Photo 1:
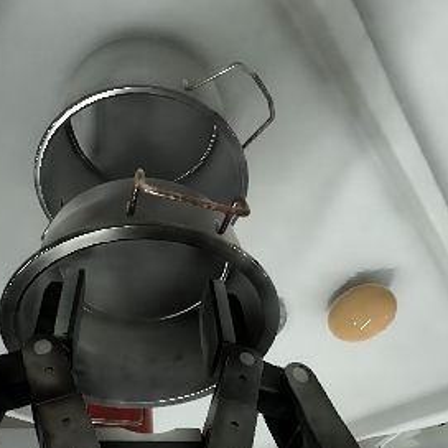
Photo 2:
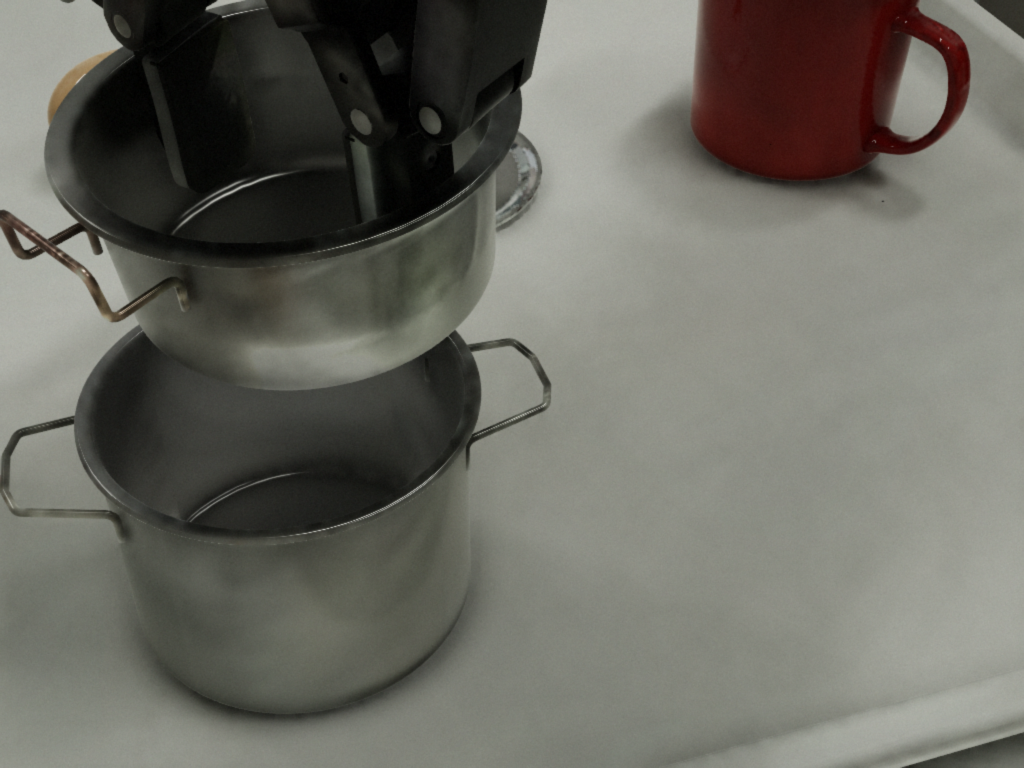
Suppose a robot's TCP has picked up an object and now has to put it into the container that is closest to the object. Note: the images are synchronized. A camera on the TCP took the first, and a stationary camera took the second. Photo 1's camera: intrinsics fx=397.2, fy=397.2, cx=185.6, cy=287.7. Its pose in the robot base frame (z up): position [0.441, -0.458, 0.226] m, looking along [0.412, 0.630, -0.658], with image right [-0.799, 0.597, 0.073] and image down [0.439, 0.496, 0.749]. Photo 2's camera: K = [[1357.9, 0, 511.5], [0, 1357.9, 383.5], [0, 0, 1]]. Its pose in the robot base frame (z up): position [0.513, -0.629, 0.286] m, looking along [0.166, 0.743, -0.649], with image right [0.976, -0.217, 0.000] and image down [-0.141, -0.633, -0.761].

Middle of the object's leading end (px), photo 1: (143, 260)
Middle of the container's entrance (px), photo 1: (144, 195)
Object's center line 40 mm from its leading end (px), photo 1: (144, 327)
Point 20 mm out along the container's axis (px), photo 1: (144, 223)
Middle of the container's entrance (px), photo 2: (280, 392)
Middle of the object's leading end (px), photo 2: (315, 271)
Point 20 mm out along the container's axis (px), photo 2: (270, 326)
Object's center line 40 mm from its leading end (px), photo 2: (288, 129)
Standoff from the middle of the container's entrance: 24.4 mm
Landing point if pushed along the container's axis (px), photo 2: (325, 351)
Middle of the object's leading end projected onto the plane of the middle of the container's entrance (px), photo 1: (143, 225)
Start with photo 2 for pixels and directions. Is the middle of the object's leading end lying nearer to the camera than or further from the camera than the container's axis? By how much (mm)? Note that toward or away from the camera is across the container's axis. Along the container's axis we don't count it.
Further, 13.6 mm
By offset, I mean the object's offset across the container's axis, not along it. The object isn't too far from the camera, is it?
Yes, it is.
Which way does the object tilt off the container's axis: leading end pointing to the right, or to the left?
Right
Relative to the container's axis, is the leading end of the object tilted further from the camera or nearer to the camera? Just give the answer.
Further
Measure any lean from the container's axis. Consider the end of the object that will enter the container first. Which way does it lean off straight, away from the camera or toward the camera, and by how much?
Away from the camera, 4°
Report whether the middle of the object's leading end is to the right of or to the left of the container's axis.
Right
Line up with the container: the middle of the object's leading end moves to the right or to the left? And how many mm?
Left, 12.0 mm
